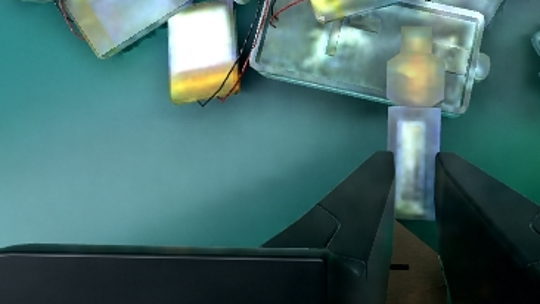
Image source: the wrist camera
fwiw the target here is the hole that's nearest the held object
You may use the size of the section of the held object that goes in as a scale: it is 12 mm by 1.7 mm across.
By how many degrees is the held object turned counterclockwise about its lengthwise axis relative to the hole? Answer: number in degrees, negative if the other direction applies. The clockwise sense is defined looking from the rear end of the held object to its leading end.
-6
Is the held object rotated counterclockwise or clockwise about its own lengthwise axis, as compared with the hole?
Clockwise
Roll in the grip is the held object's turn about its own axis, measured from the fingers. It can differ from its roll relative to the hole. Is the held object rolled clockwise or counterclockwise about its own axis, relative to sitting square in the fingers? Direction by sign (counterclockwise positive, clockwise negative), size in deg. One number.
-7
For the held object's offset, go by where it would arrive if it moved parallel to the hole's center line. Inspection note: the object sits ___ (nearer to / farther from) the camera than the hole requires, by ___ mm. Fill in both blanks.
Farther from, 5.3 mm
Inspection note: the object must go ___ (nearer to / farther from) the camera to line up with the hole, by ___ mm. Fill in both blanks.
Nearer to, 5.3 mm
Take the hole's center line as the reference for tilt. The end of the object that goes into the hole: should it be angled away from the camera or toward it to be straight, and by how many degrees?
Away from the camera, 2°
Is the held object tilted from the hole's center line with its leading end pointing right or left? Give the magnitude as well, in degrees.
0 deg
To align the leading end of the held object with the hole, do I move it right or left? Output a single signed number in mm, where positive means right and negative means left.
-7.0
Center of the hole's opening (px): [379, 266]
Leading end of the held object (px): [411, 219]
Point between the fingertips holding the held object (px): [410, 174]
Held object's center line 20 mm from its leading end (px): [413, 132]
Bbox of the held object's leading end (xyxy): [385, 217, 437, 221]
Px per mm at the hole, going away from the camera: 1.9
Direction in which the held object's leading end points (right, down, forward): [-0.02, 1.00, 0.02]
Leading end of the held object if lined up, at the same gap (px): [380, 226]
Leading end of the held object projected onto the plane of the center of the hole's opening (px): [411, 257]
